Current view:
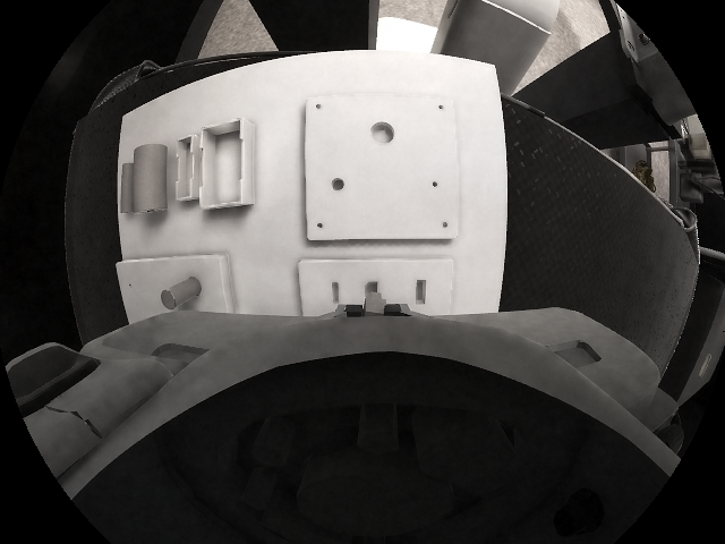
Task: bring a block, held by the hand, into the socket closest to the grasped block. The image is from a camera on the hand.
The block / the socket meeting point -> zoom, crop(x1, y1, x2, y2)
crop(320, 210, 440, 330)
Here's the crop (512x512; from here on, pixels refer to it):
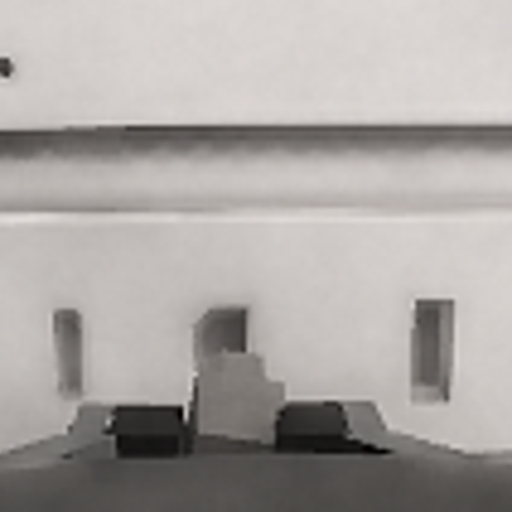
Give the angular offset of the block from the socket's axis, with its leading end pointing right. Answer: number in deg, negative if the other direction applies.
2
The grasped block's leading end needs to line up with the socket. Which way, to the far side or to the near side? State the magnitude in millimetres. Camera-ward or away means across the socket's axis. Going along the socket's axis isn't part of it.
Far side, 2 mm
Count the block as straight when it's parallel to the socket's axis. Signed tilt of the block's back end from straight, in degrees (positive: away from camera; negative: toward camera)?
+12°
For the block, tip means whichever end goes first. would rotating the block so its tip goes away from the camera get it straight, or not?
yes
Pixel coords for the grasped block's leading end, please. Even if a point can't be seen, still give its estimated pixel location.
[225, 397]
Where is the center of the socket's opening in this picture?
[221, 357]
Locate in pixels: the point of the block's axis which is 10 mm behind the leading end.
[226, 434]
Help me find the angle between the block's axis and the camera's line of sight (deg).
33°
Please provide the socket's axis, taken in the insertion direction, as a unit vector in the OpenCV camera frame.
[0.01, -0.23, 0.97]
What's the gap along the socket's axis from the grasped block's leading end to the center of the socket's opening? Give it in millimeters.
Can't tell exactly from this far: about 17 to 37 mm. A closer look would settle it.
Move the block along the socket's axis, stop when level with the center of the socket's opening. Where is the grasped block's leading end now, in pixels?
[222, 347]
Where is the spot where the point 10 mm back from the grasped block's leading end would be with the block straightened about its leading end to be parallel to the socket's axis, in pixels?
[227, 421]
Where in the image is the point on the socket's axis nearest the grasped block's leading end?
[225, 409]
